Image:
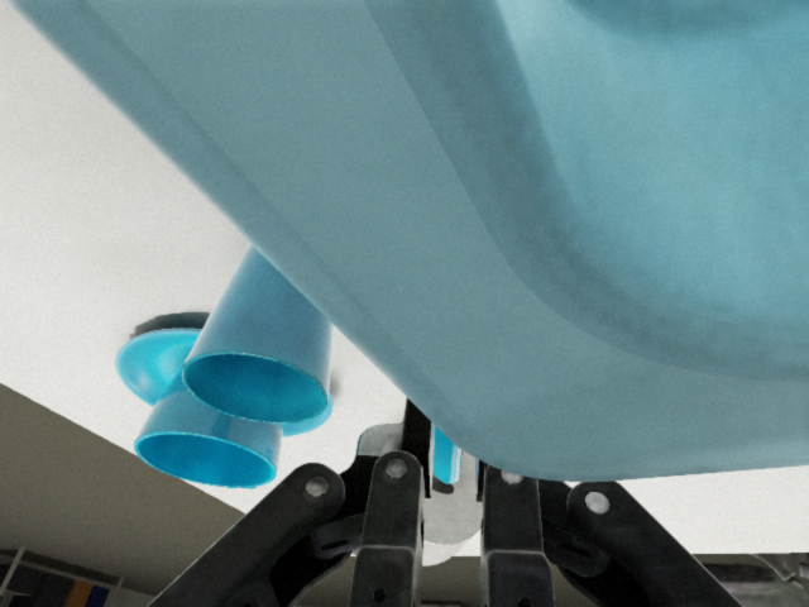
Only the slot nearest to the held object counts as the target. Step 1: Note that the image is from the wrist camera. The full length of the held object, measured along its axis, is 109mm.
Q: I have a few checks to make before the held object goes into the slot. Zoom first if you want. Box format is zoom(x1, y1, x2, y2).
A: zoom(390, 430, 520, 560)
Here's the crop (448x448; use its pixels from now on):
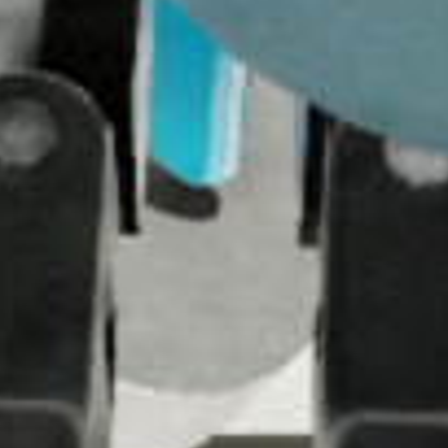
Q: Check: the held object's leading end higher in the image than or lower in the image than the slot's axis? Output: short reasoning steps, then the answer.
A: Leading end at (193, 176), slot at (168, 189)
Gap along the axis ≈ 14.8 mm
Pushed straight in, it lands at (169, 213)
Its miss has a component of 24.0 px down in the image
Scale that way ≈ 7.49 px/mm
Offset = 24.0 / 7.49 = 3.2 mm
Answer: Lower
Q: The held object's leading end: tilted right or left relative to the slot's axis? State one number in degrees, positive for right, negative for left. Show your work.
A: Leading end at (193, 176)
30 mm back along its center line: (199, 82)
If it were straight, that would be at (251, 88)
The difference has a component of 50.9 px left
At about 8.61 px/mm, that's 50.9 / 8.61 = 5.9 mm
Its back end leans asin(5.9 / 30) = 11° that way, so its leading end points right
Answer: 11
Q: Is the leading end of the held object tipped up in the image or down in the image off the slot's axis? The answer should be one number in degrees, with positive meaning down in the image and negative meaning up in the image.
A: 1
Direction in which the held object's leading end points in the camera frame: [0.04, 0.63, 0.78]
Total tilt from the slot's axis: 11°
